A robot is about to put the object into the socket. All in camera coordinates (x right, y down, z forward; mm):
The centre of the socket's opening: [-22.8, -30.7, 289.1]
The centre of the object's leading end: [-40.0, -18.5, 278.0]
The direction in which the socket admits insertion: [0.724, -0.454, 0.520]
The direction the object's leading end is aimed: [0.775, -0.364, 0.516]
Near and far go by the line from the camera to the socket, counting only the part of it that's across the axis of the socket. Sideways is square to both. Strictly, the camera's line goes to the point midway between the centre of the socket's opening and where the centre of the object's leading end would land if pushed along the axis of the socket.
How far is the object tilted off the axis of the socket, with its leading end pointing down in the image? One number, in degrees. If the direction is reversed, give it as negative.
6
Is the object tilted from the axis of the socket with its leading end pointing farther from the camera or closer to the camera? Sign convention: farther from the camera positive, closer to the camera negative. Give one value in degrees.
-1
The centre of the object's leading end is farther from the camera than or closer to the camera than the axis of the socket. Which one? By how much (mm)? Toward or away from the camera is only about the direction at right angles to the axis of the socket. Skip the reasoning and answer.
farther, 1 mm
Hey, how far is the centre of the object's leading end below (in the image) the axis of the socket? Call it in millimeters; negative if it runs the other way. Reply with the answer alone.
1
